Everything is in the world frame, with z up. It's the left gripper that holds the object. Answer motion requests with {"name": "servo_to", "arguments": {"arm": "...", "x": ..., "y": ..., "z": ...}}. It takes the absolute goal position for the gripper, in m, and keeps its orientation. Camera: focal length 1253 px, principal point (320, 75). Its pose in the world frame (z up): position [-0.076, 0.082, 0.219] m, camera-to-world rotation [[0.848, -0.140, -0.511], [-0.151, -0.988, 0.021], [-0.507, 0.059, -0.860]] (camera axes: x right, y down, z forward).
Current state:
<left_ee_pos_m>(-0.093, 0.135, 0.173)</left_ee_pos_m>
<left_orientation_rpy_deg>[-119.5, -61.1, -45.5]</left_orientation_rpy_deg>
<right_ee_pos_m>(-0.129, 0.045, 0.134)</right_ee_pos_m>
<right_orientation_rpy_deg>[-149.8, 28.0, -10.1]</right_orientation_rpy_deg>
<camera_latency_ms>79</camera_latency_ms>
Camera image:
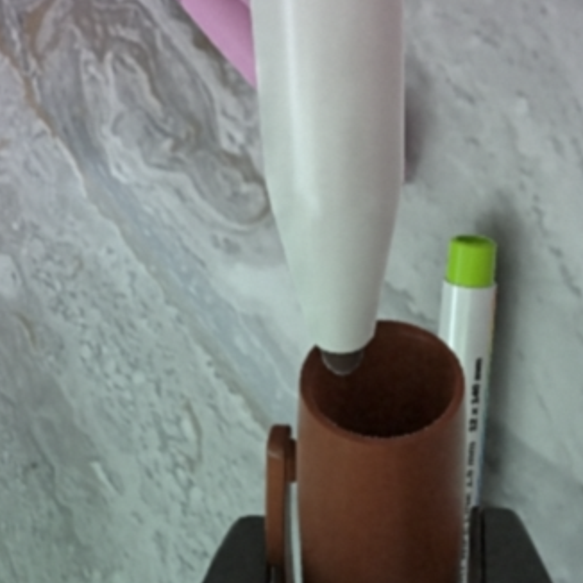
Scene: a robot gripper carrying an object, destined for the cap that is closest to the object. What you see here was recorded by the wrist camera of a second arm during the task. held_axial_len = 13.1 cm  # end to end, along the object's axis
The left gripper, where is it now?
(-0.093, 0.135, 0.173)
